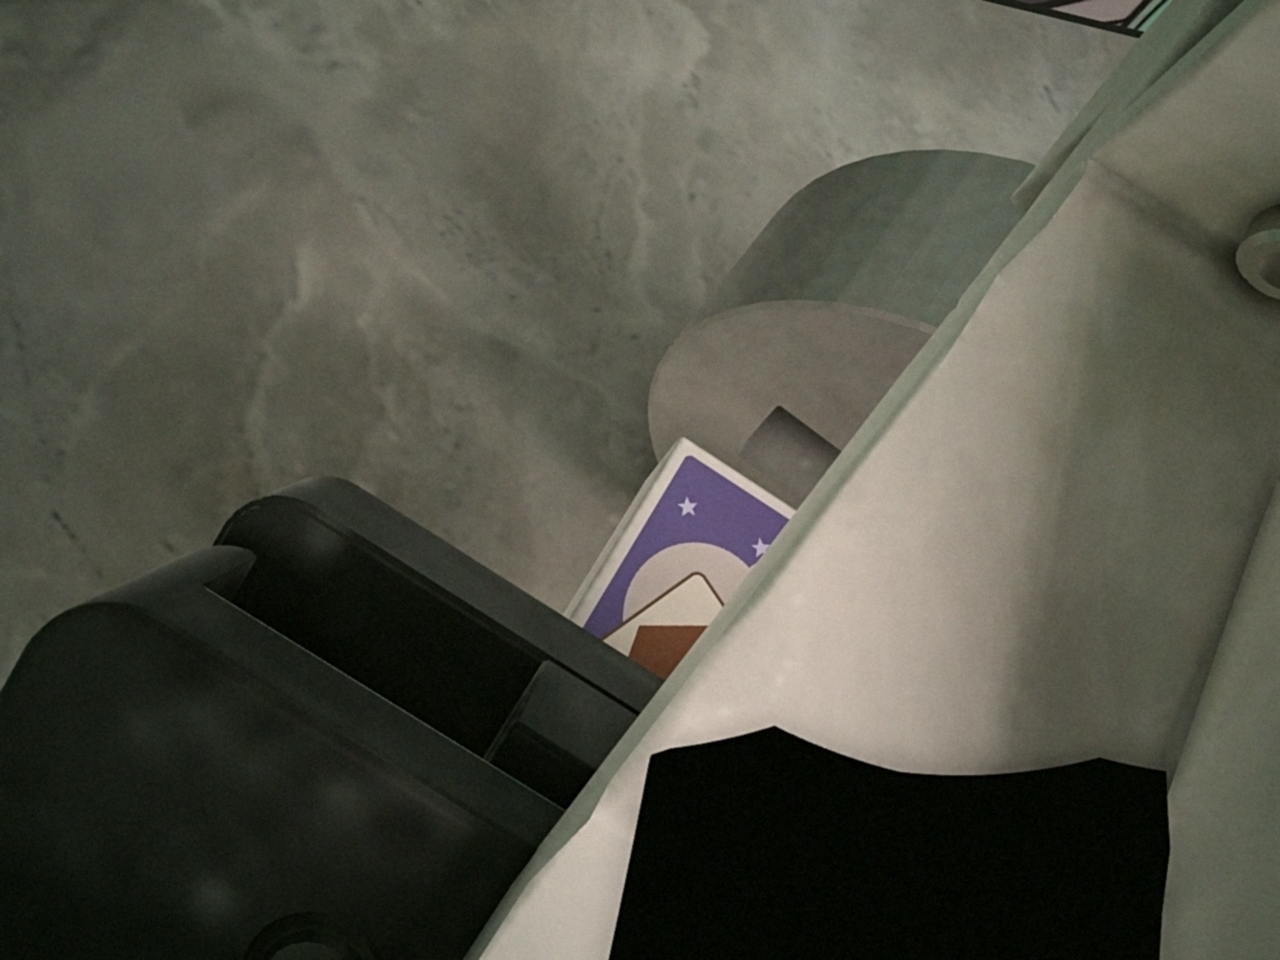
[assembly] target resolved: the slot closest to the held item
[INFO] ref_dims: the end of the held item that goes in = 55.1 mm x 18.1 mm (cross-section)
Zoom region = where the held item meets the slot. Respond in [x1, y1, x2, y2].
[540, 210, 1130, 800]
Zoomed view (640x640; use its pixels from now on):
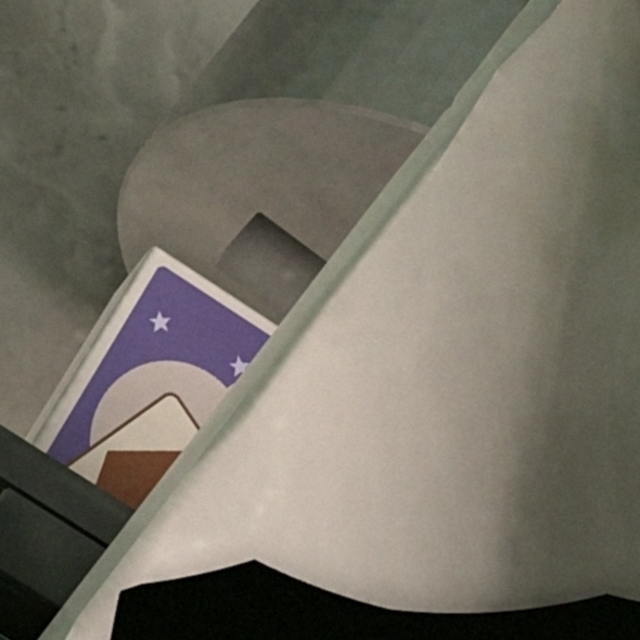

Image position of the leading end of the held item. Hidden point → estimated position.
[297, 372]

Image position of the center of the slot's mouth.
[379, 347]

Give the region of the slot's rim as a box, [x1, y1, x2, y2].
[211, 210, 563, 471]

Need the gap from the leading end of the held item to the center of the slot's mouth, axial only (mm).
17.9

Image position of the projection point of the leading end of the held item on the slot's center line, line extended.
[328, 434]

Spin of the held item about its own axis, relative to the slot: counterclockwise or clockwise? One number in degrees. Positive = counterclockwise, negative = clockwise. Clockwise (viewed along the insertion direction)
0

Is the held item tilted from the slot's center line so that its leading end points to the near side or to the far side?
Near side

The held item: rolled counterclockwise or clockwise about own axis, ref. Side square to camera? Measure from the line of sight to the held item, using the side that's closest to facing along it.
Clockwise

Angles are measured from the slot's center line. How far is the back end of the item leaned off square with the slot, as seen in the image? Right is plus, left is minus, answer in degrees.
4°

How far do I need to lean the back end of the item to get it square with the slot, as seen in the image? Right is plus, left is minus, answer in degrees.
-4°

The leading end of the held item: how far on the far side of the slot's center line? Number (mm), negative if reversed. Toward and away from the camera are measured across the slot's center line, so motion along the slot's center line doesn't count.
-10.9

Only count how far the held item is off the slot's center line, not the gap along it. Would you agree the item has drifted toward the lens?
Yes

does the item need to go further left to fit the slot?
no
